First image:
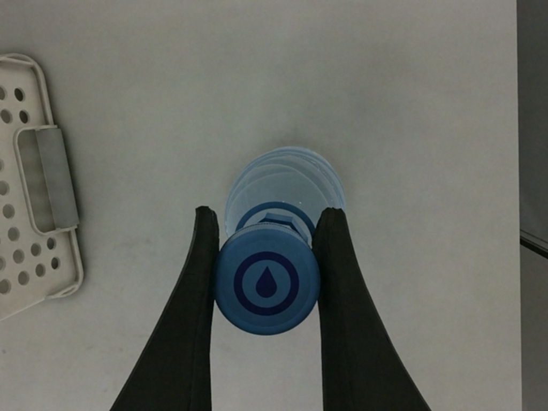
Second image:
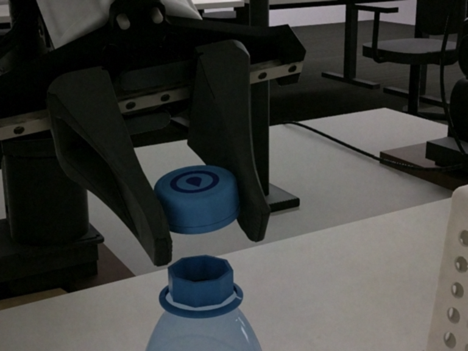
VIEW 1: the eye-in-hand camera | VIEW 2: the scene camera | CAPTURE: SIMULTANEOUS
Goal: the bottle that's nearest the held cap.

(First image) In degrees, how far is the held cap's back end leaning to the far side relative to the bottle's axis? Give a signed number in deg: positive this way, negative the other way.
-7.2

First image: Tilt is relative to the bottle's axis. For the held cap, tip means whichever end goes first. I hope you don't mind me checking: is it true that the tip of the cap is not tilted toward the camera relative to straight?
Yes
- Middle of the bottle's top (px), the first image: (272, 251)
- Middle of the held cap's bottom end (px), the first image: (265, 272)
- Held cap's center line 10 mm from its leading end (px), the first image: (266, 280)
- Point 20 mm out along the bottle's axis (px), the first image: (267, 269)
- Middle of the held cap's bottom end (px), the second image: (198, 213)
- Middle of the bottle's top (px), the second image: (200, 268)
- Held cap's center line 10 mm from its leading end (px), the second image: (195, 189)
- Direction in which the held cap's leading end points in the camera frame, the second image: [0.09, 0.90, 0.44]
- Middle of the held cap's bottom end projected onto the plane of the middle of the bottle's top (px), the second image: (200, 268)
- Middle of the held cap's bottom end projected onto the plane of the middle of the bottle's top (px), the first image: (272, 252)

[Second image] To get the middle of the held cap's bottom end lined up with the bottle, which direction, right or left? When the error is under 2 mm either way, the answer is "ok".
ok
